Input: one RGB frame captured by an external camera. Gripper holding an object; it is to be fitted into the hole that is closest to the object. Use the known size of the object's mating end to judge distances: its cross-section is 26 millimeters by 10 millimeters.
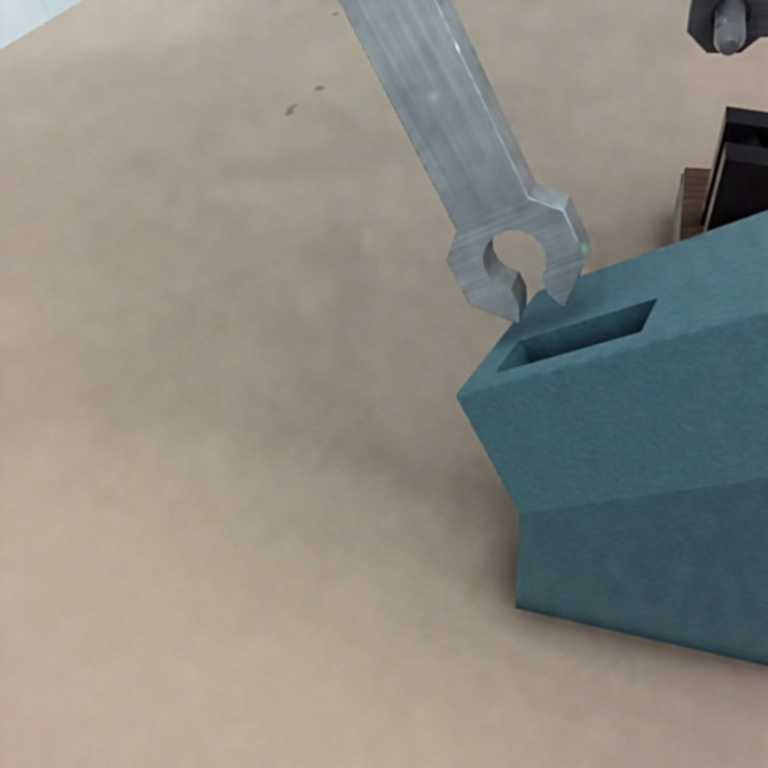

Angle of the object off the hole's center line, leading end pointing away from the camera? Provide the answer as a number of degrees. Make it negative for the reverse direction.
+4
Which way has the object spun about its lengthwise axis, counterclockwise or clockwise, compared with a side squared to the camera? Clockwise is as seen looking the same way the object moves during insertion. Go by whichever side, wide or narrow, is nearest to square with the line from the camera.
clockwise
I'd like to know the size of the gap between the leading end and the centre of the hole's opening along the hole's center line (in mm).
3.8
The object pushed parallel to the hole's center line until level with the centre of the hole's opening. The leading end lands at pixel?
(552, 321)
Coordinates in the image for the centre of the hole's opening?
(573, 337)
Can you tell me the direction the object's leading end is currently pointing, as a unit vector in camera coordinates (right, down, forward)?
[0.48, 0.82, 0.32]
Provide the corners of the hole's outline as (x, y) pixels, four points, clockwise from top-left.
(518, 341), (658, 297), (641, 331), (493, 373)
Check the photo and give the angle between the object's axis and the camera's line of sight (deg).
71
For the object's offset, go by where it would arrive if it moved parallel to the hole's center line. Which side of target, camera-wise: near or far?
Far.
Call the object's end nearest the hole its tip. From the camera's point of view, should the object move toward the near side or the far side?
Toward the near side.
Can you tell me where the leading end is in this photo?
(544, 305)
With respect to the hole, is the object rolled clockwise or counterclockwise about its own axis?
counterclockwise
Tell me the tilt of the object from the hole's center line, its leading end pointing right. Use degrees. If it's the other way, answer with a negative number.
0
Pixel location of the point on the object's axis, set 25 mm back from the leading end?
(492, 199)
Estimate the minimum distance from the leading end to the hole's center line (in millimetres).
16.0
